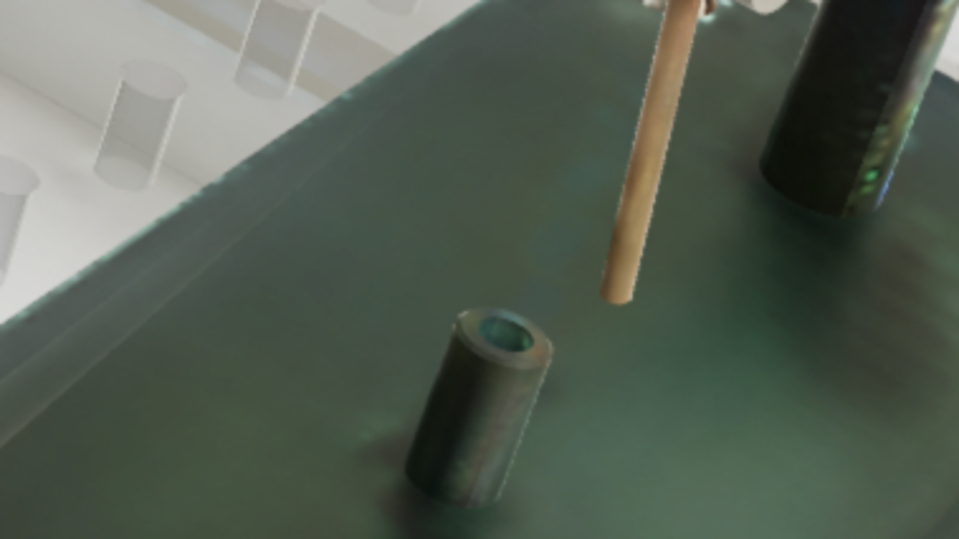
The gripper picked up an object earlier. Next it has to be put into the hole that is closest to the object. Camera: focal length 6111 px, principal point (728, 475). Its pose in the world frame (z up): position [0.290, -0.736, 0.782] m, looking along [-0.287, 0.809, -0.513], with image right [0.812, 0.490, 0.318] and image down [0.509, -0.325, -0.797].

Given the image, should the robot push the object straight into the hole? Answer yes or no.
No. Swing the object's top 7° right and 3° to the near side, pivoting on its bottom. Move the object 6.8 mm left and 7.0 mm to the far side. Then slide it straight in.
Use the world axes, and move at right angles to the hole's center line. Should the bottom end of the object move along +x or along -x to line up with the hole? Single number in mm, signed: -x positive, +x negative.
8.9
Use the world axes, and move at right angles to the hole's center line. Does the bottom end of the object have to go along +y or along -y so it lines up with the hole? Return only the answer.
+y
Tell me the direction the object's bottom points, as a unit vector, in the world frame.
[0.13, -0.01, -0.99]
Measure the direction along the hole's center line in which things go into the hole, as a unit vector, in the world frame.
[0.00, 0.00, -1.00]
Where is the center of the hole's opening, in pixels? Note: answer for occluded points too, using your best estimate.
(505, 334)
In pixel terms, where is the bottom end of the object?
(614, 297)
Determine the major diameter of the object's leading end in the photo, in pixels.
33
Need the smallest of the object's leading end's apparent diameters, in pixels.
15
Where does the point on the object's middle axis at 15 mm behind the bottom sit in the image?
(655, 122)
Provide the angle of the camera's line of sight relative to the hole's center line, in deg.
60
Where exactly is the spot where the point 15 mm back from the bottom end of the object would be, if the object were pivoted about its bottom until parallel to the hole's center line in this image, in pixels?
(676, 133)
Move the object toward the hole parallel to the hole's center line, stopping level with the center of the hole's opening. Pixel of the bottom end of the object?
(571, 408)
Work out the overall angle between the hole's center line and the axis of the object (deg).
7
